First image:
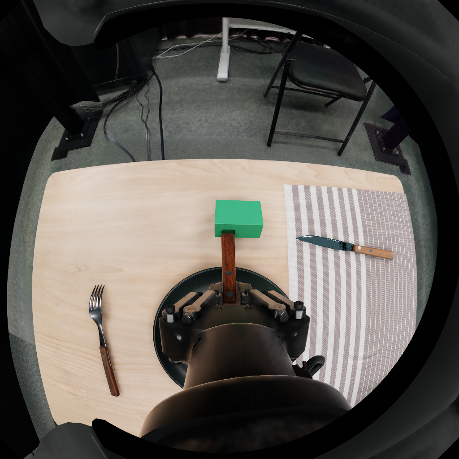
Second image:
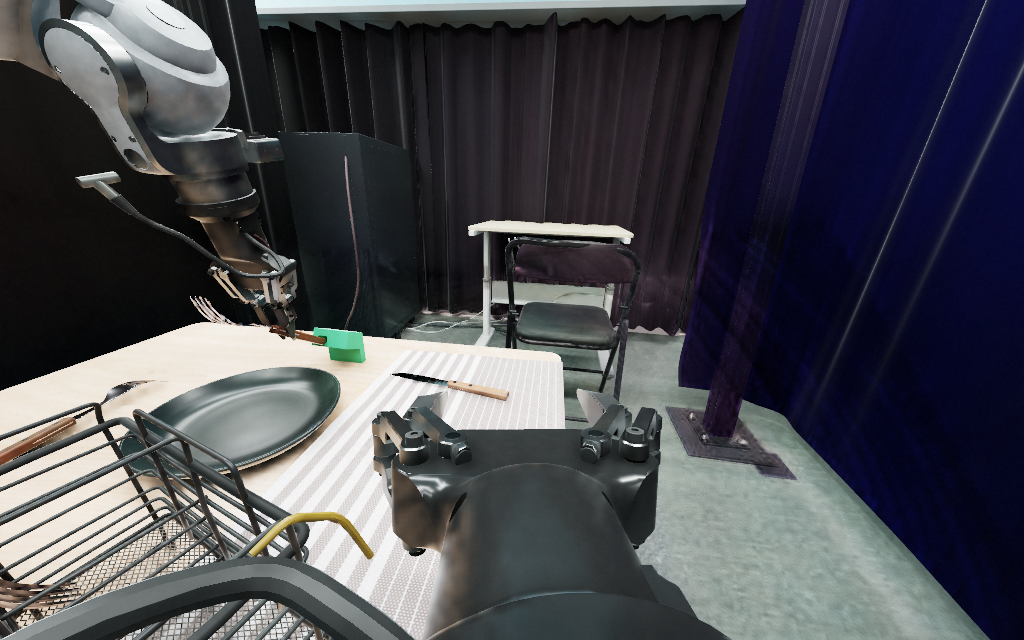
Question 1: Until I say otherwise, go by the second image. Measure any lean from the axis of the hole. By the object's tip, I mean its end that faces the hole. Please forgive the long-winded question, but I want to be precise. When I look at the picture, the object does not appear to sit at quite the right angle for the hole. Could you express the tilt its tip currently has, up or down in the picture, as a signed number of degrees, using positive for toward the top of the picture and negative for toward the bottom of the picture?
-9°
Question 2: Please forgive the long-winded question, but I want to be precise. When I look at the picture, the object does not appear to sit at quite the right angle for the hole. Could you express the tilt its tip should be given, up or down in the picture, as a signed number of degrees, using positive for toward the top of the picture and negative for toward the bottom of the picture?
+9°
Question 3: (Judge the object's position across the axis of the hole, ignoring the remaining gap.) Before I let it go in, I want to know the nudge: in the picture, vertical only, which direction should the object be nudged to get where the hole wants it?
Up
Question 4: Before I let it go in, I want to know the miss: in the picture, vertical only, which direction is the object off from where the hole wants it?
Down
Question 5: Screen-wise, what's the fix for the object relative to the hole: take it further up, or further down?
Take it further up on the screen.
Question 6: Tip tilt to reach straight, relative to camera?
2° toward the camera.
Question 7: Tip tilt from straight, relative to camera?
2° away from the camera.
